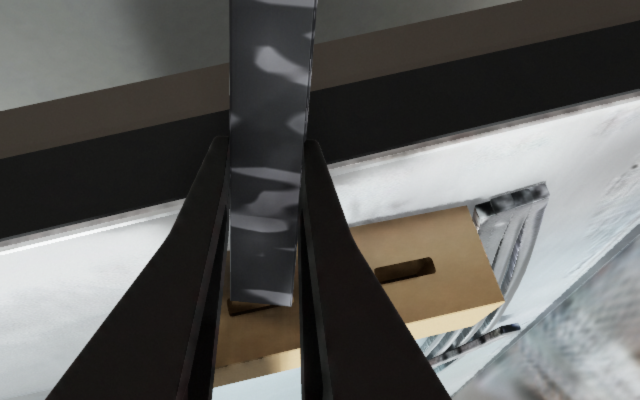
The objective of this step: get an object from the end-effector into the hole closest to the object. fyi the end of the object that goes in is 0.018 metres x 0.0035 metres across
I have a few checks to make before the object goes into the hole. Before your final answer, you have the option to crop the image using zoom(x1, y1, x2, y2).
zoom(60, 70, 370, 380)
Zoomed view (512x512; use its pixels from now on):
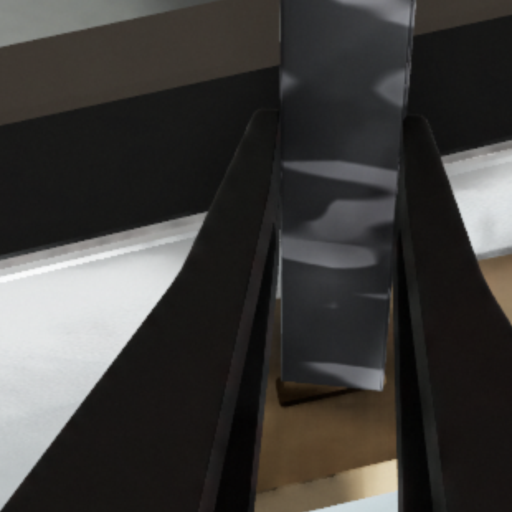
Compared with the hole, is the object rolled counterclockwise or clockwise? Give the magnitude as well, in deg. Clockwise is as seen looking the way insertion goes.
clockwise, 20°
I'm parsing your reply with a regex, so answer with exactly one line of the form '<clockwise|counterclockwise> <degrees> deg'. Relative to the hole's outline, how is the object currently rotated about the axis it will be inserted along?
clockwise 20 deg
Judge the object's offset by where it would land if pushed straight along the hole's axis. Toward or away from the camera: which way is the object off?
Toward the camera
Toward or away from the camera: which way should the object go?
Away from the camera
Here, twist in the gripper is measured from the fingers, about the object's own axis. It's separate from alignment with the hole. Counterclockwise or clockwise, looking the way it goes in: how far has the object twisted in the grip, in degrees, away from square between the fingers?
clockwise, 6 degrees
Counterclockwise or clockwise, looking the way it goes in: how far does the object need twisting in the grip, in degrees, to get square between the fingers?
counterclockwise, 6 degrees
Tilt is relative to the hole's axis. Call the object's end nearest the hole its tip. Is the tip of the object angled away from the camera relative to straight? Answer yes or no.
no
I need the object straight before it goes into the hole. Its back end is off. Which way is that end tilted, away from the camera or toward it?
Away from the camera.
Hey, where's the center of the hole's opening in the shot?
[331, 381]
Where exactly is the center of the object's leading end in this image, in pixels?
[332, 380]
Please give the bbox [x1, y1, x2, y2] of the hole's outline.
[274, 356, 387, 408]
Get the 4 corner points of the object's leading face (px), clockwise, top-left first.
[283, 367], [384, 378], [382, 393], [280, 382]
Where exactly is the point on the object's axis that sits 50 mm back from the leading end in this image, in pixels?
[341, 151]
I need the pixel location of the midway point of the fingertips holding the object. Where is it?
[340, 135]
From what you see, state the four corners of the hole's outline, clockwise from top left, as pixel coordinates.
[274, 378], [380, 356], [387, 385], [279, 408]
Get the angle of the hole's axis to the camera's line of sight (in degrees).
17°
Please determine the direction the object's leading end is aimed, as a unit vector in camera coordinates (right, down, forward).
[-0.09, 0.77, 0.63]
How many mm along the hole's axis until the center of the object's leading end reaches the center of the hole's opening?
9.2 mm
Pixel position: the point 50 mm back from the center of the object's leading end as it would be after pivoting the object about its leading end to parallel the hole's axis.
[340, 267]
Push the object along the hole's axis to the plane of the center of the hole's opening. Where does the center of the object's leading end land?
[331, 395]
